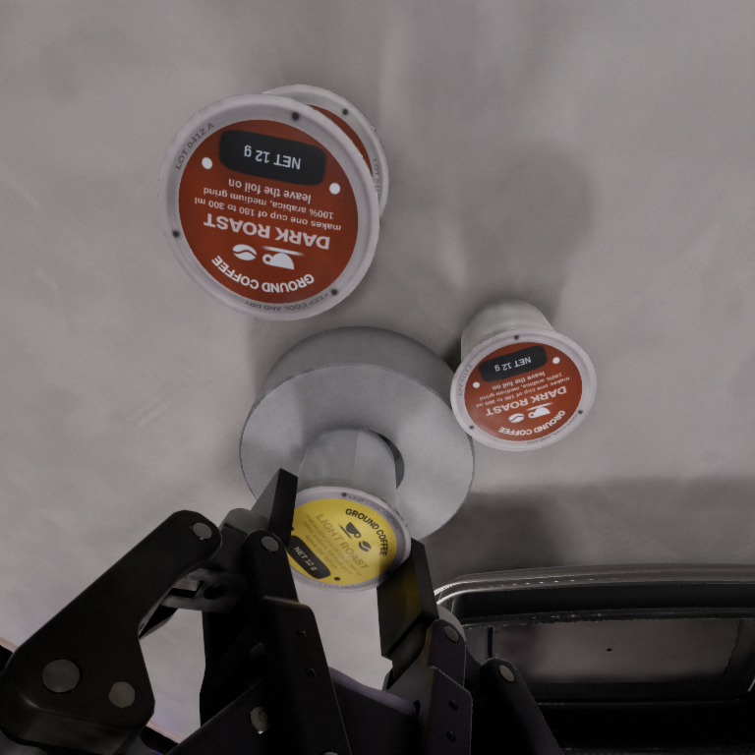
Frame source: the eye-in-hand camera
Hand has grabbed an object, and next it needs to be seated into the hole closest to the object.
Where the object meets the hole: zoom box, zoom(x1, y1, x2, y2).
zoom(210, 350, 430, 570)
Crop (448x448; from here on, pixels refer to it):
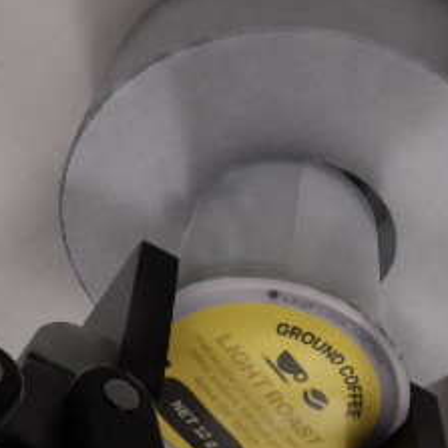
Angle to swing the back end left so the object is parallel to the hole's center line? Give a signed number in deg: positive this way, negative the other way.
0.4
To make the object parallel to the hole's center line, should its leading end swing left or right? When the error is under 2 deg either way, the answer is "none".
none
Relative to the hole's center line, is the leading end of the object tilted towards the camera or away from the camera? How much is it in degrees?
0.1 deg towards
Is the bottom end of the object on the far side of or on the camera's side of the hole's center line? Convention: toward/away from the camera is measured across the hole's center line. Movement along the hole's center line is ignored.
Camera's side
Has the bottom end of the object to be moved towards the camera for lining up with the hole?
No
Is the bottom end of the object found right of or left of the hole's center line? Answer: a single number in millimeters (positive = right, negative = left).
-2.8
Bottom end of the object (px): (285, 227)
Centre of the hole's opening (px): (297, 239)
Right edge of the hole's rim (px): (395, 254)
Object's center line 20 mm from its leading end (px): (275, 294)
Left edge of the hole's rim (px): (198, 224)
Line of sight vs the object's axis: 38.9 deg
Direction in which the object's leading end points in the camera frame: [0.05, -0.50, 0.87]
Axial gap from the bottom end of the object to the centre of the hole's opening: 0.6 mm
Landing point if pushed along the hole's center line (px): (285, 225)
